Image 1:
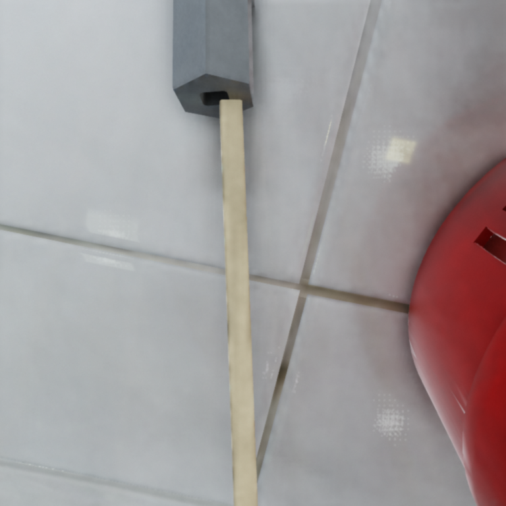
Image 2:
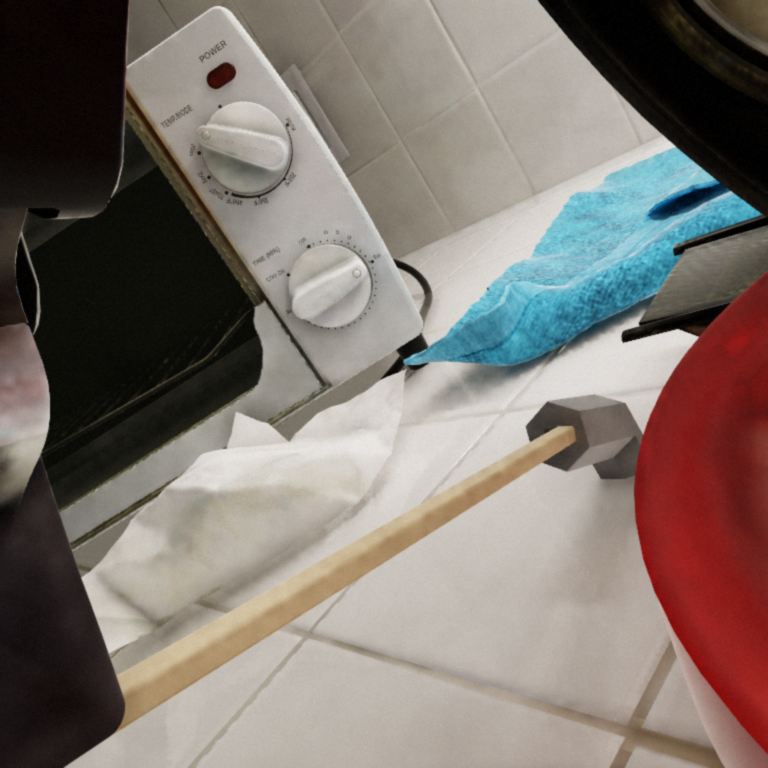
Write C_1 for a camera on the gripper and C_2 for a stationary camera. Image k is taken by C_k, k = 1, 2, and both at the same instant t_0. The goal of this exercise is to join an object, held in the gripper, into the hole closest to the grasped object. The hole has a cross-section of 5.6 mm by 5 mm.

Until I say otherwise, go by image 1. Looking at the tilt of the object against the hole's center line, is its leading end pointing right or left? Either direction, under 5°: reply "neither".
neither

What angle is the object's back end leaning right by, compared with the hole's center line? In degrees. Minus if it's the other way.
1.4

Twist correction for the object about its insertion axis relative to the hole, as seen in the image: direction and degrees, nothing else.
counterclockwise 12.8°

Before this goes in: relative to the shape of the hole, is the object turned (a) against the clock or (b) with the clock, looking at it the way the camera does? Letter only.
b

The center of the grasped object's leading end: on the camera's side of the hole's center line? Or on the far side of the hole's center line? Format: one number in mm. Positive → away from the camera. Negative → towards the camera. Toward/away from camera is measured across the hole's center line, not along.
-0.4

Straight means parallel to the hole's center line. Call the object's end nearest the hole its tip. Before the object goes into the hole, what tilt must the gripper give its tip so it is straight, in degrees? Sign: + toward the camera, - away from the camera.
-8.6°

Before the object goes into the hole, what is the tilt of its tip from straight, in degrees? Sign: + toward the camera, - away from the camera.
+8.6°

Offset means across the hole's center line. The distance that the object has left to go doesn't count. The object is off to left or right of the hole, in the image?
Right
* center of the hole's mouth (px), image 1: (215, 98)
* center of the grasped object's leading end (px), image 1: (230, 103)
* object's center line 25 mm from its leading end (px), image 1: (235, 228)
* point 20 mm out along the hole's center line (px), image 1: (215, 195)
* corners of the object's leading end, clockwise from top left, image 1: (219, 99), (242, 99), (240, 106), (219, 106)
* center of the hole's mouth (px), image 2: (556, 436)
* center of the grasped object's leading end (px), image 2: (566, 434)
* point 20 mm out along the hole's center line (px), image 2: (511, 446)
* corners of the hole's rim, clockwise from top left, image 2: (543, 428), (564, 423), (570, 444), (549, 449)
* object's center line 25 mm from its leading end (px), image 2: (514, 465)
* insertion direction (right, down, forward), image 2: [0.66, -0.05, 0.75]
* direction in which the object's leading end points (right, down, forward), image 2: [0.61, -0.19, 0.77]
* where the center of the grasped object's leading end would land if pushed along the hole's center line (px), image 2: (568, 433)
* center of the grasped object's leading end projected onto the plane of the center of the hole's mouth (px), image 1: (230, 97)
